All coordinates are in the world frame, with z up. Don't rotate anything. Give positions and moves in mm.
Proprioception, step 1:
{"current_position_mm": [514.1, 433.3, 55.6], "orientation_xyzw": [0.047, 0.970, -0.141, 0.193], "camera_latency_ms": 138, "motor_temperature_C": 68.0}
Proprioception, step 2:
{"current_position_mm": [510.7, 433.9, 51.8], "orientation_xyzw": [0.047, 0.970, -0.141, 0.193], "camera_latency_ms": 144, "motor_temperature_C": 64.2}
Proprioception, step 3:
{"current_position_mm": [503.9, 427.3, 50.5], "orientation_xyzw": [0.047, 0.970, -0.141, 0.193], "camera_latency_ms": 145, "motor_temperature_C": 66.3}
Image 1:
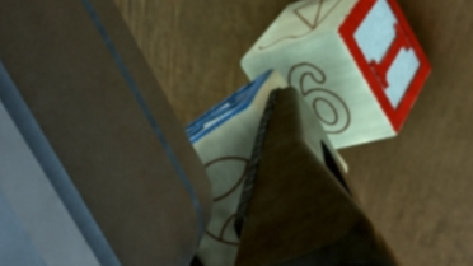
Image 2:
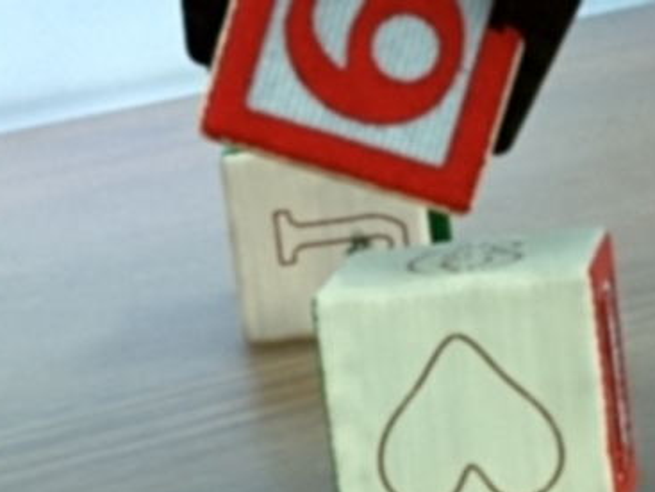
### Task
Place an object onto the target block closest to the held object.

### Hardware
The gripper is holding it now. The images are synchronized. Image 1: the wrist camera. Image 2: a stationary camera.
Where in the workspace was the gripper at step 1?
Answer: [514.1, 433.3, 55.6]

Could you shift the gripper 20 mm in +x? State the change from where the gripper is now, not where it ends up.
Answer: [20.0, 0.0, 0.0]

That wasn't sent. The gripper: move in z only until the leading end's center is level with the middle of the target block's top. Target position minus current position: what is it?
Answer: [0.0, 0.0, -10.7]
